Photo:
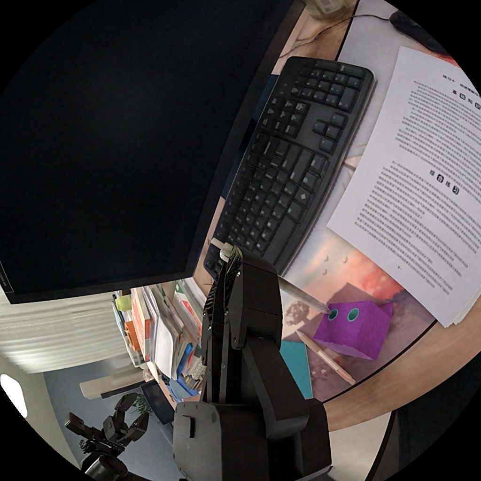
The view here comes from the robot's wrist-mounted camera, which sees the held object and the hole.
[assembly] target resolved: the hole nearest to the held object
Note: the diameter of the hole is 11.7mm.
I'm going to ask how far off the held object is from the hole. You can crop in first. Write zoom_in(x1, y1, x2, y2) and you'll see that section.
zoom_in(280, 260, 380, 360)
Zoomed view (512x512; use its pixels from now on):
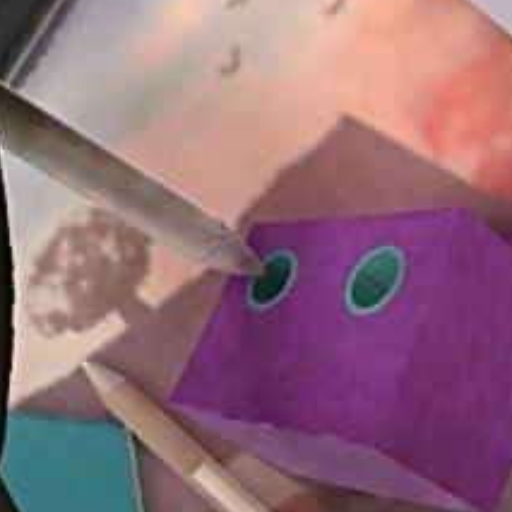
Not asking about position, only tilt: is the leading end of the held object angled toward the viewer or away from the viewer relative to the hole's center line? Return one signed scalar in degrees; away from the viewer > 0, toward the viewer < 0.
2.9
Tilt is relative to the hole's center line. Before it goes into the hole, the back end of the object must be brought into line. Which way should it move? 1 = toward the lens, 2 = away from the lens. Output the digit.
2
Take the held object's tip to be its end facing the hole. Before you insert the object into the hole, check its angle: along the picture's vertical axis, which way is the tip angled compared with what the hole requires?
Up
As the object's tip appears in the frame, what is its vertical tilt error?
Tip tilted up
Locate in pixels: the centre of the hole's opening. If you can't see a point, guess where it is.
(271, 279)
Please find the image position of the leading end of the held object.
(263, 273)
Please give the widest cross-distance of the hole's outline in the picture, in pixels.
56
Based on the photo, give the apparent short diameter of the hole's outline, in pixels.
30
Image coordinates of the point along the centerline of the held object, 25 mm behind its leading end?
(179, 224)
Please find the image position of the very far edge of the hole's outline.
(259, 271)
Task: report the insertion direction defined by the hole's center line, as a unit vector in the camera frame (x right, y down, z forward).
[0.82, 0.58, 0.00]
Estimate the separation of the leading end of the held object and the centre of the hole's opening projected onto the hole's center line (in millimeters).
3
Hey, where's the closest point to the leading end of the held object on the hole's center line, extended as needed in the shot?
(263, 273)
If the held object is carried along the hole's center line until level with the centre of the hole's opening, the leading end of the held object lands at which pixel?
(271, 278)
